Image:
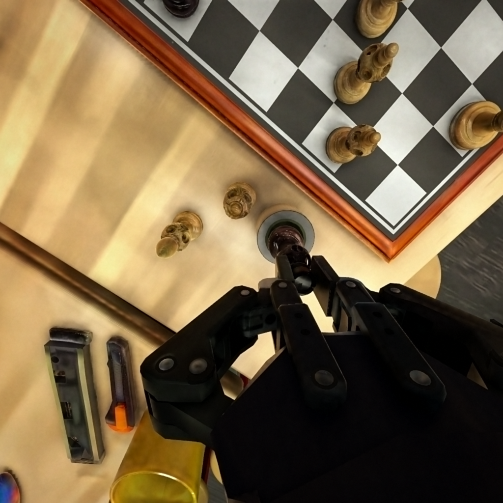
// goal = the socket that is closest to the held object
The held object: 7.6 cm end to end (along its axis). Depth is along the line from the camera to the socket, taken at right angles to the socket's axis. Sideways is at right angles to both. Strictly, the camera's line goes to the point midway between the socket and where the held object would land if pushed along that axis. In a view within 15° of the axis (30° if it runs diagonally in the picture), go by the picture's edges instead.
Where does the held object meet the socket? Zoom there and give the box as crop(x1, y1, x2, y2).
crop(230, 210, 340, 320)
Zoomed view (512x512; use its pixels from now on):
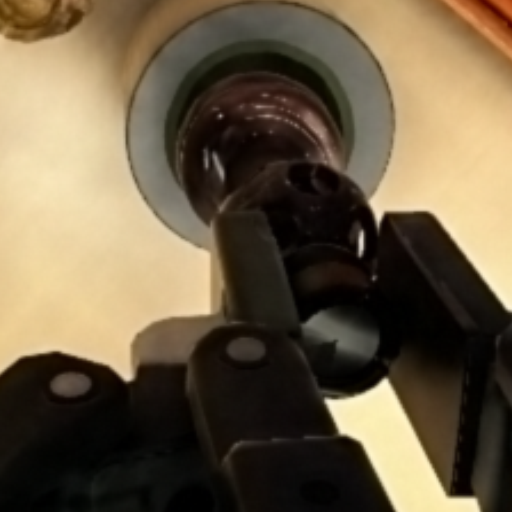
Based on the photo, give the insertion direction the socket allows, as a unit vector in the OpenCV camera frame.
[0.00, -0.33, 0.95]
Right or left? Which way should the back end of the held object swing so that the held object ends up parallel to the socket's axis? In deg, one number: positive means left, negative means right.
1
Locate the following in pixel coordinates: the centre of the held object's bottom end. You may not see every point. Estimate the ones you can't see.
[256, 150]
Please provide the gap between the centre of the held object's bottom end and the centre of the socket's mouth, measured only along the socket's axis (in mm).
6.4 mm
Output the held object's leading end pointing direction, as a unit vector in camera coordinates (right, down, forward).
[-0.02, -0.33, 0.94]
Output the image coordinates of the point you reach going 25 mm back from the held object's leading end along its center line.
[278, 195]
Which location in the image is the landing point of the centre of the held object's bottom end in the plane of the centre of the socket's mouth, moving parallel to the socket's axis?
[252, 140]
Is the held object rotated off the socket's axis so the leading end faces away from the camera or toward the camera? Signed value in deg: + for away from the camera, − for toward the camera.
-1
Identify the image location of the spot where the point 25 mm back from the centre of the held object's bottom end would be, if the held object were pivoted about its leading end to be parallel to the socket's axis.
[274, 194]
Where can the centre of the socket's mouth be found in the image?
[260, 134]
